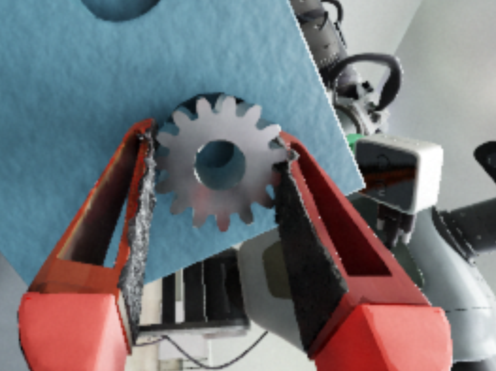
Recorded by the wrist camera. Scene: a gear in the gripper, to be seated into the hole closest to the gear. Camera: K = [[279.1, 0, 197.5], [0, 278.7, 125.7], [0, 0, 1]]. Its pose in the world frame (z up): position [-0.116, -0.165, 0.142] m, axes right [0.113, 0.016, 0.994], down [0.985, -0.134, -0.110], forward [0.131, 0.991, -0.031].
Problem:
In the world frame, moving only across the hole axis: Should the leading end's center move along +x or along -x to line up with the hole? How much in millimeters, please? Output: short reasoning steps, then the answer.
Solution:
Move right ≈ 0.0 mm, along [-0.06, -0.01, 1.00]
Move farther from the camera ≈ -0.2 mm, along [0.99, 0.11, 0.06]
x: 0.0 × -0.06 + -0.2 × 0.99 = -0.2 mm
Final answer: 0.2 mm -x
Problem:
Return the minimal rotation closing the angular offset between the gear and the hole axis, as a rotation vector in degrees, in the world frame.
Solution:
[1, 0, 7]
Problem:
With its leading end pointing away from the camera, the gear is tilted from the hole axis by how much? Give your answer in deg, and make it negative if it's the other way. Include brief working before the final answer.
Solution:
If it were straight, the gear would be seen about 19° from end-on
It's seen about 12° from end-on
Its tail end leans 19 - 12 = 7° closer to the camera, so its leading end points farther from the camera
Final answer: 7
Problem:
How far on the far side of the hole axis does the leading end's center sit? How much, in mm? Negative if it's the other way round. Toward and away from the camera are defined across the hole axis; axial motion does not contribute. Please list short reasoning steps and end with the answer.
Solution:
Leading end at (214, 149), hole at (213, 145)
Gap along the axis ≈ 3.6 mm
Pushed straight in, it lands at (214, 146)
Its miss has a component of 0.6 px farther from the camera
Scale that way ≈ 2.36 px/mm
Offset = 0.6 / 2.36 = 0.3 mm
Final answer: 0.3
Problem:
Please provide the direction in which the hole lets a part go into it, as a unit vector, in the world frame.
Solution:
[-0.11, 0.99, 0.00]
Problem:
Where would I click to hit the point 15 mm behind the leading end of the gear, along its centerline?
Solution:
(217, 157)
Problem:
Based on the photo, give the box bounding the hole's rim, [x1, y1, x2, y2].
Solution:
[160, 92, 267, 193]
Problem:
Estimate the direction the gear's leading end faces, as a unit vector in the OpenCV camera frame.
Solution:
[-0.01, -0.11, 0.99]
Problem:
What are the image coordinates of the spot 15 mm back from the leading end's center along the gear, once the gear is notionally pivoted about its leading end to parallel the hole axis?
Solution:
(216, 163)
